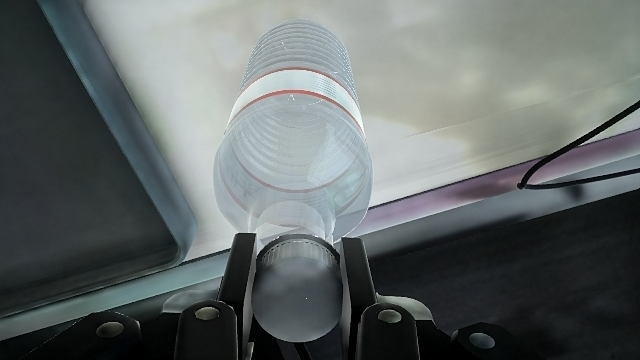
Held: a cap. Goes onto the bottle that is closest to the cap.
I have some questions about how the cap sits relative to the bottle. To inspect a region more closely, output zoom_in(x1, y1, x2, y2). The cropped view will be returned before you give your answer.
zoom_in(240, 210, 390, 360)
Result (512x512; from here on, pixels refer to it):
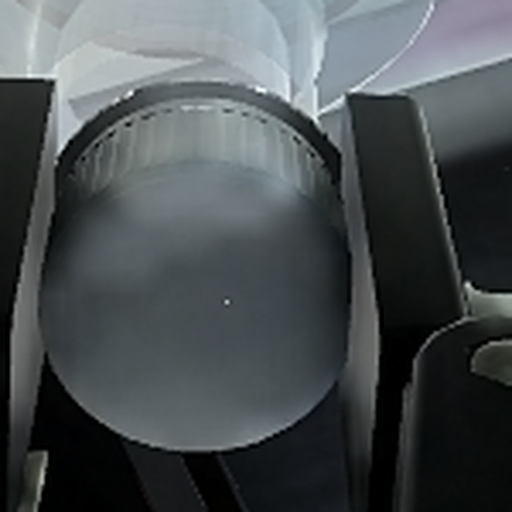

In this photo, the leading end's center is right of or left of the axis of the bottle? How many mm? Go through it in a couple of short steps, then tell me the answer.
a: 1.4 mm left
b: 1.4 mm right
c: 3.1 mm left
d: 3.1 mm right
Leading end at (200, 223), bottle at (168, 153)
Gap along the axis ≈ 6.9 mm
Pushed straight on, it lands at (201, 174)
Its miss has a component of 34.7 px right
Scale that way ≈ 11.25 px/mm
Offset = 34.7 / 11.25 = 3.1 mm
Answer: d

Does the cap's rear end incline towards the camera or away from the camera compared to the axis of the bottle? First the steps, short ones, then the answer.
Leading end at (200, 223)
10 mm back along its center line: (199, 276)
If it were straight, that would be at (197, 300)
The difference has a component of 21.5 px towards the camera
At about 9.6 px/mm, that's 21.5 / 9.6 = 2.2 mm
Its rear end leans asin(2.2 / 10) = 13° that way, so its leading end points away from the camera
Answer: Towards

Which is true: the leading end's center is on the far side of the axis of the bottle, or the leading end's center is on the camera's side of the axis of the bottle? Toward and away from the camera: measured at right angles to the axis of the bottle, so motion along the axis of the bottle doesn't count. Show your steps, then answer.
Leading end at (200, 223), bottle at (168, 153)
Gap along the axis ≈ 6.9 mm
Pushed straight on, it lands at (201, 174)
Its miss has a component of 20.3 px away from the camera
Scale that way ≈ 9.12 px/mm
Offset = 20.3 / 9.12 = 2.2 mm
Answer: Far side

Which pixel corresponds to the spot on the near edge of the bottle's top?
(172, 47)

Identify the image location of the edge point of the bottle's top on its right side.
(293, 158)

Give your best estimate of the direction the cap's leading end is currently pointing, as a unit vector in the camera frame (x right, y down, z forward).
[-0.03, -0.27, 0.96]
